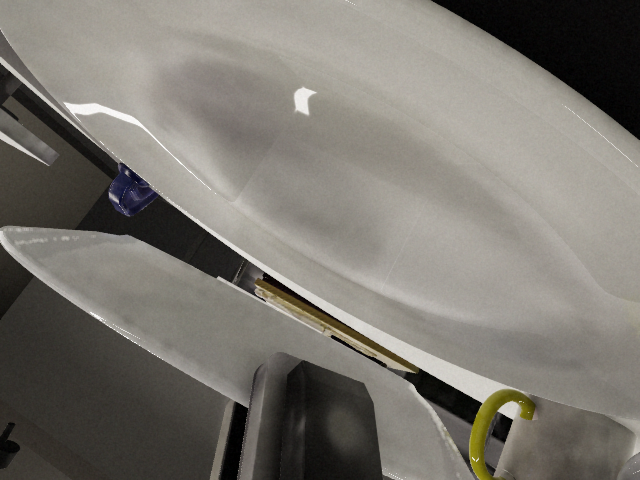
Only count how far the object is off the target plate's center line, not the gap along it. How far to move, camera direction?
17.0 mm toward the camera.
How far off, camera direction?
17.0 mm too far from the camera.
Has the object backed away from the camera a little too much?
Yes
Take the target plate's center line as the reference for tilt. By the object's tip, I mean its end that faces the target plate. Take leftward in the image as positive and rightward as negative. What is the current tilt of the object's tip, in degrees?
2°
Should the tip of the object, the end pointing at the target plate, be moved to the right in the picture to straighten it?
Yes
